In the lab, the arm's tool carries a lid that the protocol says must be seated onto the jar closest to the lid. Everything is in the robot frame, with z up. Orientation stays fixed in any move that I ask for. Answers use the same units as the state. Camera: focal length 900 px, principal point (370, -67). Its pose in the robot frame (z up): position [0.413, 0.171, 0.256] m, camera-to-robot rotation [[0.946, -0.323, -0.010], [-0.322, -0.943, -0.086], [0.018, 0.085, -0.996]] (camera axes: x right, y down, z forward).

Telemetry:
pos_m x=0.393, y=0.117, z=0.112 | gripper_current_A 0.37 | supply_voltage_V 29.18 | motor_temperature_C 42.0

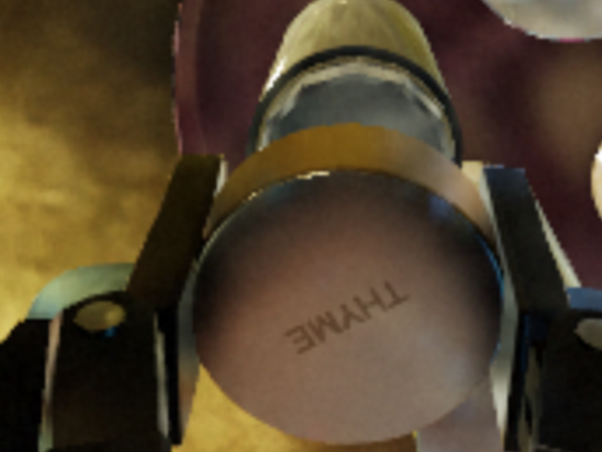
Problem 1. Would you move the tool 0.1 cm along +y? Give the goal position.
x=0.393, y=0.118, z=0.112
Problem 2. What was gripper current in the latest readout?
0.37 A
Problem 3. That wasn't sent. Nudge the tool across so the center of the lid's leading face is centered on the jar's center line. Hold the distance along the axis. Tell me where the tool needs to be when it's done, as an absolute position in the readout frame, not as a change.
x=0.394, y=0.117, z=0.112
